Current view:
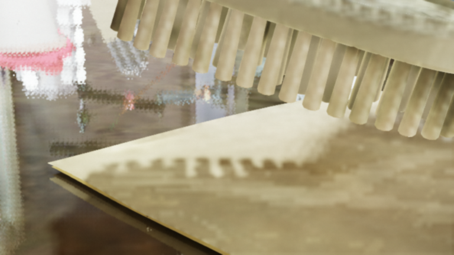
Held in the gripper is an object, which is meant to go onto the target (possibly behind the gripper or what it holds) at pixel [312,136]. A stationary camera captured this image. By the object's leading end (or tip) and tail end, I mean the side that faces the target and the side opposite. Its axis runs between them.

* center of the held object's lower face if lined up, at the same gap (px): [316, 61]
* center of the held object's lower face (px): [278, 71]
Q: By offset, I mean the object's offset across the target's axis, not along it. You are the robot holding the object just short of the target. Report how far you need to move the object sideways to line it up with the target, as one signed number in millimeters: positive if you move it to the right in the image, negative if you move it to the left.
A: +11.3 mm
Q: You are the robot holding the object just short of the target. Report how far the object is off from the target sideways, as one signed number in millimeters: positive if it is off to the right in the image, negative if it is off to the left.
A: -11.3 mm
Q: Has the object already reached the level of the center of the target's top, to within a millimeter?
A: no
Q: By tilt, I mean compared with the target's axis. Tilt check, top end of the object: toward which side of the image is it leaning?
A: Right
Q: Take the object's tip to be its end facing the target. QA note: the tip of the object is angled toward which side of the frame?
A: Left
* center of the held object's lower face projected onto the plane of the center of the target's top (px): [275, 153]
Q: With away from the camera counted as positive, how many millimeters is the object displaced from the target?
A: -19.7 mm
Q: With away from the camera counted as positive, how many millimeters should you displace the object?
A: 19.7 mm
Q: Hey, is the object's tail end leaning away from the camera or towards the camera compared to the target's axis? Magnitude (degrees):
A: towards, 13 degrees
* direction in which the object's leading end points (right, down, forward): [-0.19, 0.85, 0.50]
